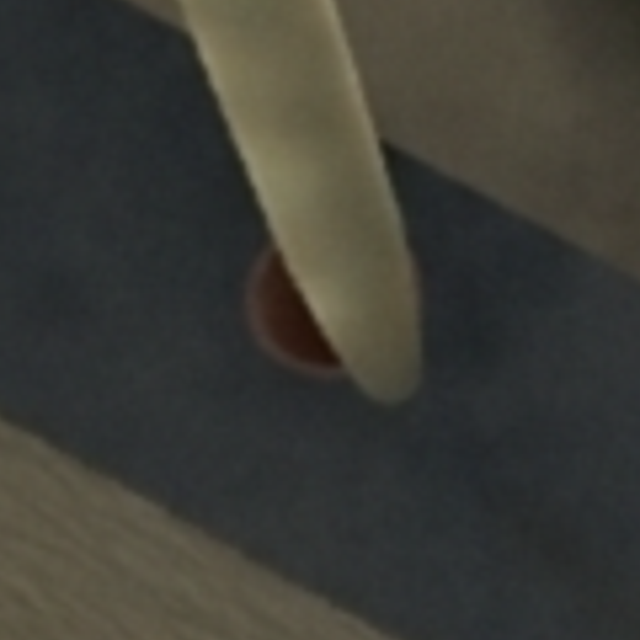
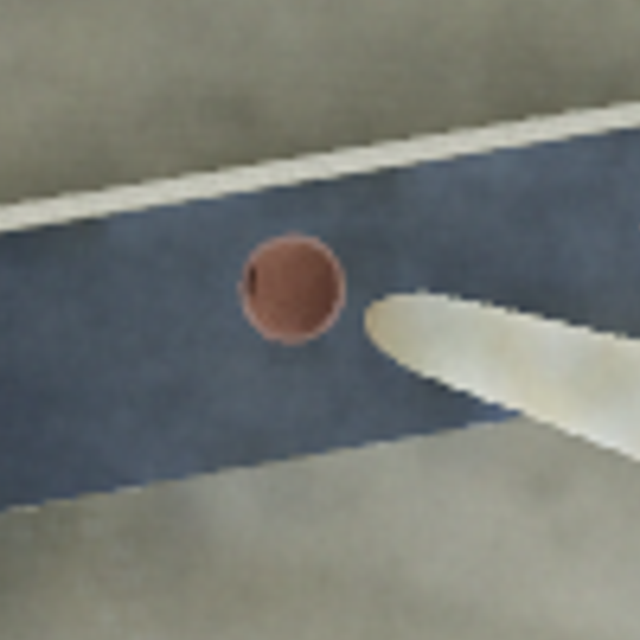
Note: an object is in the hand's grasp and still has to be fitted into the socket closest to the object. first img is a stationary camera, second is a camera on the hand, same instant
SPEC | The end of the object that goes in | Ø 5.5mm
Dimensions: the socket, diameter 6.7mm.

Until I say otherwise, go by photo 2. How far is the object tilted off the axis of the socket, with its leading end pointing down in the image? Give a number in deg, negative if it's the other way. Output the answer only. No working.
-0.7

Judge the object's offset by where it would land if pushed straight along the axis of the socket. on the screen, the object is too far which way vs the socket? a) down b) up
a

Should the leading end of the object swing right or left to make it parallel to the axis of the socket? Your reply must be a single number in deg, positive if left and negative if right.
1.7

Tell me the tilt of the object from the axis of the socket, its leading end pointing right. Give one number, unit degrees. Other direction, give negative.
1.7
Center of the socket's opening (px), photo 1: [333, 295]
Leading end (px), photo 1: [393, 381]
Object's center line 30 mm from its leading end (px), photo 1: [293, 96]
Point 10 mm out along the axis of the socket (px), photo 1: [307, 205]
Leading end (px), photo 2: [380, 319]
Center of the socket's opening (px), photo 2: [292, 288]
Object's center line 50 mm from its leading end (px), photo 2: [524, 359]
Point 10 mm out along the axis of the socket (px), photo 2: [318, 292]
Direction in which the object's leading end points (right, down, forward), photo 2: [-0.19, 0.11, 0.97]
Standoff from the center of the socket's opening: 3 mm
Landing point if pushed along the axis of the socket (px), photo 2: [372, 317]
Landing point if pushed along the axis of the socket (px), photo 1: [400, 407]
